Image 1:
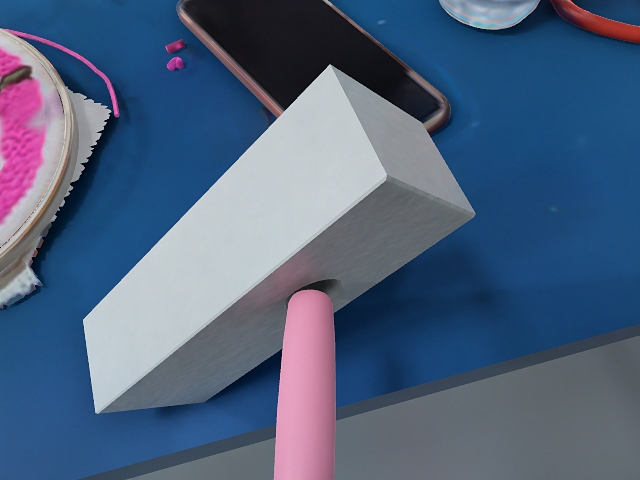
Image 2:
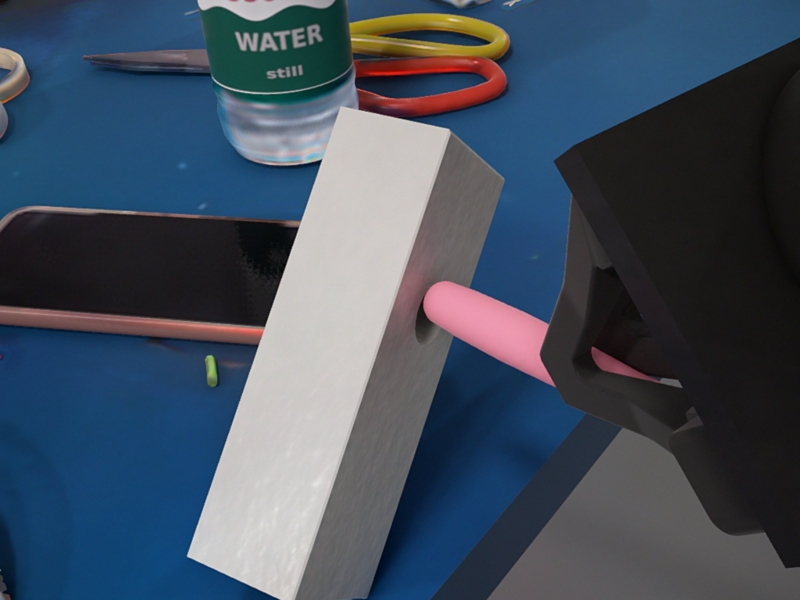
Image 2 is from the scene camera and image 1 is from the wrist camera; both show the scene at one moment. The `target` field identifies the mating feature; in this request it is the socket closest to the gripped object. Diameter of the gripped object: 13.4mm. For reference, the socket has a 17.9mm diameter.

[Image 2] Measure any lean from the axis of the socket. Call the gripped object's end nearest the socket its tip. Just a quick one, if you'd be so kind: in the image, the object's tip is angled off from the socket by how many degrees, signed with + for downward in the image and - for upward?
-7°

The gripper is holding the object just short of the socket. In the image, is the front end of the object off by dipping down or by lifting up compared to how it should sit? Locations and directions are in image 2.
up

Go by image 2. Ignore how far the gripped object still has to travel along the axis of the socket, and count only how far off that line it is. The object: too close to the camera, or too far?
Too close

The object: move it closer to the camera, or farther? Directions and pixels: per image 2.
Farther

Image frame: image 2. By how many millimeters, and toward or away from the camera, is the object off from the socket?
6.9 mm toward the camera.

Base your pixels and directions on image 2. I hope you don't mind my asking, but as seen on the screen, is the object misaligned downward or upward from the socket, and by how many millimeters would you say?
Upward, 4.2 mm

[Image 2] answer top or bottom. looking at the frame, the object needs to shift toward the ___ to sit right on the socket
bottom

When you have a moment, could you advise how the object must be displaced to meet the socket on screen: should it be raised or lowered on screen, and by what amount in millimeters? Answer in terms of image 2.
Lowered, 4.2 mm

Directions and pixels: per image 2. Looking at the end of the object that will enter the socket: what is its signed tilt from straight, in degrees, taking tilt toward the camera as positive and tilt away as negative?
-21°
